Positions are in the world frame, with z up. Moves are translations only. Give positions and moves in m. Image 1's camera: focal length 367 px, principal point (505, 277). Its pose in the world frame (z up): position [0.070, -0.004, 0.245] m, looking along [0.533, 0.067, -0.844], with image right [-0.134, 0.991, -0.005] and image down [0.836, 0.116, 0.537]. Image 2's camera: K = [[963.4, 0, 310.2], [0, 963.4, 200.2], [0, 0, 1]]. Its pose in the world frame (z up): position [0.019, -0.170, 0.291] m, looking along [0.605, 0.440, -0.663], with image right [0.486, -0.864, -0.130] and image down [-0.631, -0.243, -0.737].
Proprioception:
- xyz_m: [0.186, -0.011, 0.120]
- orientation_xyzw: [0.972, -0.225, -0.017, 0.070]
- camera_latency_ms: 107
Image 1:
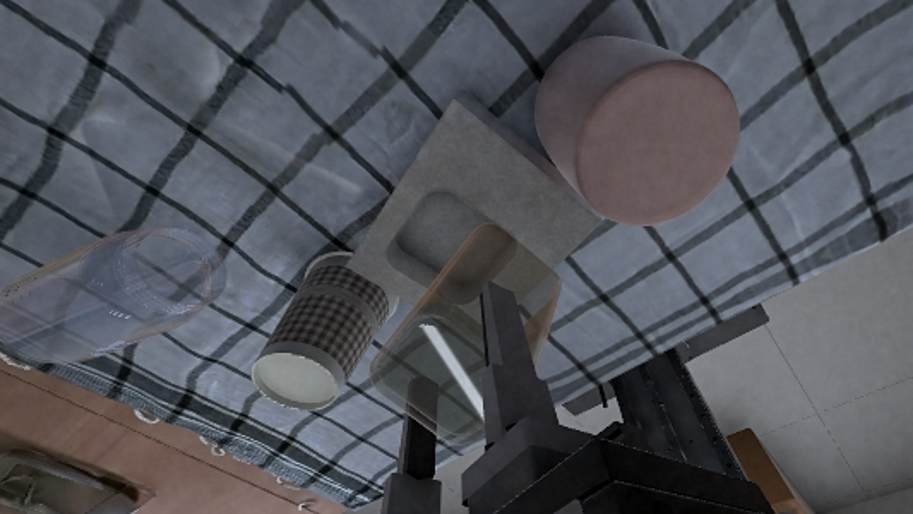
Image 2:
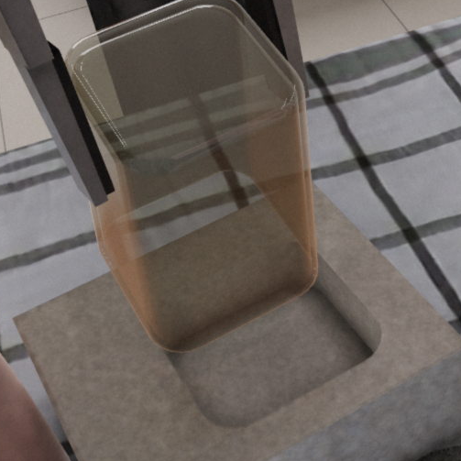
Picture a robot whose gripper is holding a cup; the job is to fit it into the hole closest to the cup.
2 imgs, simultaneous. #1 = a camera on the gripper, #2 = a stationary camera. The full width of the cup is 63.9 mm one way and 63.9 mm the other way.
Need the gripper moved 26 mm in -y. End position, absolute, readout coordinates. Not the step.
[0.186, -0.037, 0.120]
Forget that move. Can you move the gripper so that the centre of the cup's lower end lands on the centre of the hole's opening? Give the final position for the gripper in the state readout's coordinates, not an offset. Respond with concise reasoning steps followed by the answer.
Now at [0.186, -0.011, 0.120]
Move by [-0.014, -0.030, -0.010]
x: 0.186 - 0.014 = 0.172
y: -0.011 - 0.030 = -0.041
z: 0.120 - 0.010 = 0.110
Answer: [0.172, -0.041, 0.110]
